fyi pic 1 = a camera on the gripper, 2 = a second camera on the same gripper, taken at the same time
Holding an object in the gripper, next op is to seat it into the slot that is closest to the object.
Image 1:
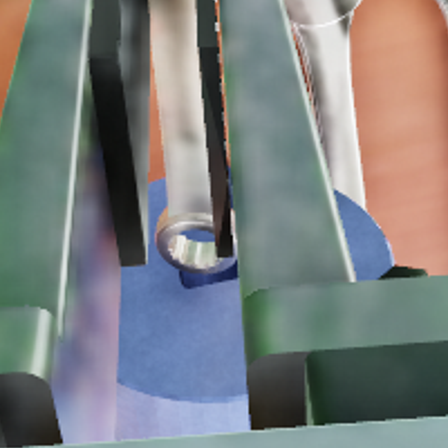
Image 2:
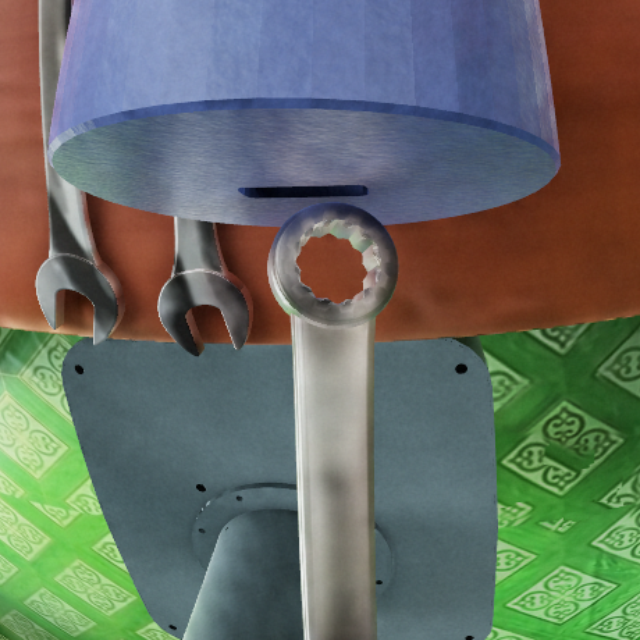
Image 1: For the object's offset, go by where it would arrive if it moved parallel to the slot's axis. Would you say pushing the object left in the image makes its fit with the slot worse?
Yes

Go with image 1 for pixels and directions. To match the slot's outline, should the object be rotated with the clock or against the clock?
against

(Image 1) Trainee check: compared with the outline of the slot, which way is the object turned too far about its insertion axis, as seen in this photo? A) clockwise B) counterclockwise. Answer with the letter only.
A

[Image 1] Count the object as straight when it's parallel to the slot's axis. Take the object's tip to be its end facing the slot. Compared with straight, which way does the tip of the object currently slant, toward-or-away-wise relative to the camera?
Away from the camera

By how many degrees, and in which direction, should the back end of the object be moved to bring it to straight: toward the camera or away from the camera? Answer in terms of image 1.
7.3°, away from the camera
